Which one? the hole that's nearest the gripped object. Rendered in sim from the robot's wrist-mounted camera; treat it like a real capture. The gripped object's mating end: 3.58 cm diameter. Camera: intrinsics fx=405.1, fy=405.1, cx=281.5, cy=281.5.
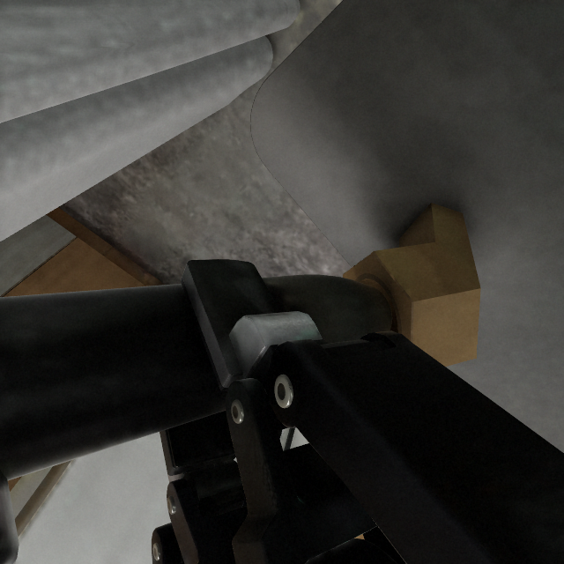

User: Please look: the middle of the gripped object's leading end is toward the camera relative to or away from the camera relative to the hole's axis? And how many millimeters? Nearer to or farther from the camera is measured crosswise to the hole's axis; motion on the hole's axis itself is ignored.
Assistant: Toward, 7.6 mm
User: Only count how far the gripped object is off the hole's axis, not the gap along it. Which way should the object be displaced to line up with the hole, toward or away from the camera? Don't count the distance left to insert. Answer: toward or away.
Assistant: away
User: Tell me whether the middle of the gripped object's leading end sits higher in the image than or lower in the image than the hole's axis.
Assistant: Higher
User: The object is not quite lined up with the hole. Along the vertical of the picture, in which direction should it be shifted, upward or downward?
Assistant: Downward
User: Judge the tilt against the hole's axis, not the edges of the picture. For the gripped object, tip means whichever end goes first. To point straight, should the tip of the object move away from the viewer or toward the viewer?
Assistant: toward
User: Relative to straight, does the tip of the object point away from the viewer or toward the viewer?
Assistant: away
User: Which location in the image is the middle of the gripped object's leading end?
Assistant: [369, 314]
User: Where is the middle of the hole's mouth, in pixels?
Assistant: [372, 319]
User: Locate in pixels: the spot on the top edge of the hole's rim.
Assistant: [363, 279]
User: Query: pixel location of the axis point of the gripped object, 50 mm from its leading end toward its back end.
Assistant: [278, 332]
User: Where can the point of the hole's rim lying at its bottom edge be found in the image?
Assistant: [382, 360]
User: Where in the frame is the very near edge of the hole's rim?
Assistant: [396, 314]
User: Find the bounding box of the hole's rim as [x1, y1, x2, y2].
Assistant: [351, 279, 397, 359]
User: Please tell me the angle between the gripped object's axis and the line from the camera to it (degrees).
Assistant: 39 degrees
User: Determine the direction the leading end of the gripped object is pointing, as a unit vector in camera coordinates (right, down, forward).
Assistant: [0.77, -0.07, 0.64]
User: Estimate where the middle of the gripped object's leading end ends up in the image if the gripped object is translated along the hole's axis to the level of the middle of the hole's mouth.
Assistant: [380, 312]
